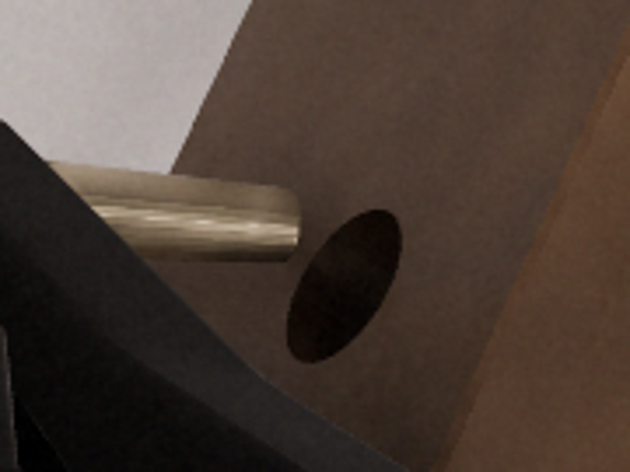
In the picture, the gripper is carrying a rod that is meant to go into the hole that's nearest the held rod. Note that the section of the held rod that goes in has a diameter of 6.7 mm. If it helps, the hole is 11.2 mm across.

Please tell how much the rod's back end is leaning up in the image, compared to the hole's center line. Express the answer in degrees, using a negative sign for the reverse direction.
-24
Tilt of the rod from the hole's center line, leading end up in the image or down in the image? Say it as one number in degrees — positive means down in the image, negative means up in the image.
-24
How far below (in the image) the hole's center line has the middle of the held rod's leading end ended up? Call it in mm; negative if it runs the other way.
-1
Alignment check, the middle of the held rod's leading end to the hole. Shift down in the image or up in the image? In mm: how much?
1 mm down
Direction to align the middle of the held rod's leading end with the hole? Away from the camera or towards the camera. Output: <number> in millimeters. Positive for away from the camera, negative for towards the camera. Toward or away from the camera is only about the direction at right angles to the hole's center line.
-8
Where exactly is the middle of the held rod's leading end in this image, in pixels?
(285, 225)
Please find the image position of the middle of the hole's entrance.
(342, 285)
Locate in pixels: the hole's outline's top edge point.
(389, 211)
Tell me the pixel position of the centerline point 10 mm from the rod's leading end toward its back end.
(150, 216)
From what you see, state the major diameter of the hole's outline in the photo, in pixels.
173
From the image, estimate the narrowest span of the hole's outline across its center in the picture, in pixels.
82
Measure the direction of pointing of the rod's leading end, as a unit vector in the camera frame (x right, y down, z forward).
[0.88, 0.06, 0.48]
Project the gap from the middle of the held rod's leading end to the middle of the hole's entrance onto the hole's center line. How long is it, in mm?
2 mm
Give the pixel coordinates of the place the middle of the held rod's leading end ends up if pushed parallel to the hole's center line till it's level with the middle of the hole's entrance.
(307, 239)
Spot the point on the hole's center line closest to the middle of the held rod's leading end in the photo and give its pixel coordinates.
(320, 271)
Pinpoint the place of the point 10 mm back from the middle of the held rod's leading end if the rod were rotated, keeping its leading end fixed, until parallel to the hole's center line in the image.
(168, 152)
